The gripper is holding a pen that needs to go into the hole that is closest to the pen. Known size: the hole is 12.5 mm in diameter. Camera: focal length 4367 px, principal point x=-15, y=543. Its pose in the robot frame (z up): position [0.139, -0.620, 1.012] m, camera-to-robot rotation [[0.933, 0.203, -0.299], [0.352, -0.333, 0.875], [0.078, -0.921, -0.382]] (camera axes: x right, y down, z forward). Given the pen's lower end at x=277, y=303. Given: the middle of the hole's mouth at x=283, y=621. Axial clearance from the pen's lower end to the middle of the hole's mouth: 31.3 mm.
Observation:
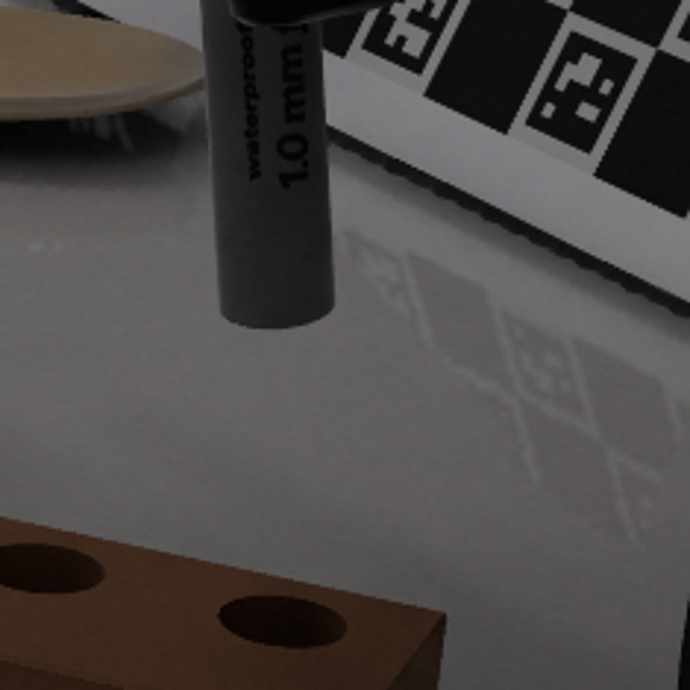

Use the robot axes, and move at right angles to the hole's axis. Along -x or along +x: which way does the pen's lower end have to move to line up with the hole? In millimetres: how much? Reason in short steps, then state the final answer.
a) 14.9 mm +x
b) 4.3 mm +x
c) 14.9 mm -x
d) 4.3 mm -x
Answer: Move right ≈ 3.9 mm, along [0.97, 0.26, 0.00]
Move farther from the camera ≈ -1.8 mm, along [-0.26, 0.97, 0.00]
x: 3.9 × 0.97 + -1.8 × -0.26 = 4.3 mm
Answer: b

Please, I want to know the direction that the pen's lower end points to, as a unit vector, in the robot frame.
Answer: [0.11, 0.15, -0.98]

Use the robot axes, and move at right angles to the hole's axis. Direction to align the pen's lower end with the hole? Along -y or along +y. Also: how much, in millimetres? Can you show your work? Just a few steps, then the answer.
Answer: Move right ≈ 3.9 mm, along [0.97, 0.26, 0.00]
Move farther from the camera ≈ -1.8 mm, along [-0.26, 0.97, 0.00]
y: 3.9 × 0.26 + -1.8 × 0.97 = -0.7 mm
Answer: 0.7 mm -y

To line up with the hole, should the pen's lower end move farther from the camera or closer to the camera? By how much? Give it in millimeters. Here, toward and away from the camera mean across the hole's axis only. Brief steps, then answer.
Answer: Lower end at x=277, y=303, hole at x=283, y=621
Gap along the axis ≈ 31.3 mm
Pushed straight in, it lands at x=243, y=609
Its miss has a component of 7.2 px farther from the camera
Scale that way ≈ 4.07 px/mm
Offset = 7.2 / 4.07 = 1.8 mm
Answer: 1.8 mm closer

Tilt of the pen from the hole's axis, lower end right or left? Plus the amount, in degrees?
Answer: 9° right

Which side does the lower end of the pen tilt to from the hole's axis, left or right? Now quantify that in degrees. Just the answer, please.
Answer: 9° right

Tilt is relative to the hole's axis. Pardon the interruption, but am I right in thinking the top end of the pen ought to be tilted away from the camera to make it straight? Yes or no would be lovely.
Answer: Yes

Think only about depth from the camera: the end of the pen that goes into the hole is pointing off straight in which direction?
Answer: Away from the camera
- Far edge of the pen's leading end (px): x=279, y=278
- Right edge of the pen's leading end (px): x=335, y=302
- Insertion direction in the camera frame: [-0.08, 0.92, 0.38]
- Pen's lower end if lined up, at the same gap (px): x=318, y=314
